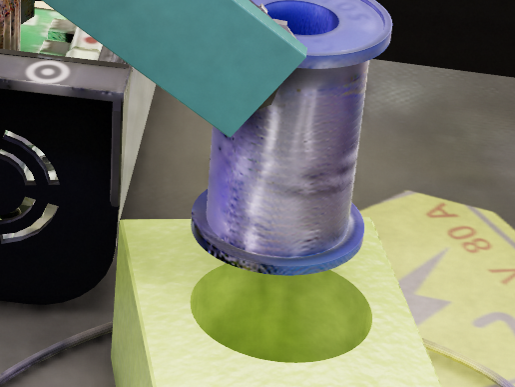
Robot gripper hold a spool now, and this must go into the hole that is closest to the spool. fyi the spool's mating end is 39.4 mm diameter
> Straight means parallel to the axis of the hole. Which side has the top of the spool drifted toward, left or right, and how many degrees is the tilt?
Left, 2°

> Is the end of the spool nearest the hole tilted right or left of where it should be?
right

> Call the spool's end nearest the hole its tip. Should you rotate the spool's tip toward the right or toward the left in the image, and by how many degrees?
Toward the left, 2°

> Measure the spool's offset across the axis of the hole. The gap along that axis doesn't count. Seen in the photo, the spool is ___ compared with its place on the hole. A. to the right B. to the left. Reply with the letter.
B

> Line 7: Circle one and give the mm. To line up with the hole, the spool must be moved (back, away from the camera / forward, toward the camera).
Forward, toward the camera, 1.1 mm

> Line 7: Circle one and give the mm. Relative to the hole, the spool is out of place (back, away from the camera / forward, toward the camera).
Back, away from the camera, 1.1 mm
